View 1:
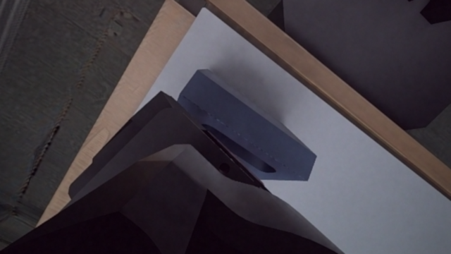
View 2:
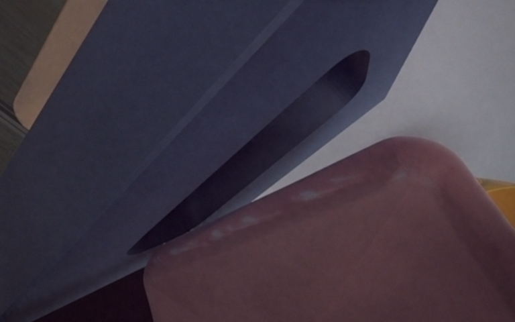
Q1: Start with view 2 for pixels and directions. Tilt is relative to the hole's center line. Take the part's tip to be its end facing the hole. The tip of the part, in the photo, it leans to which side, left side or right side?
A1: right
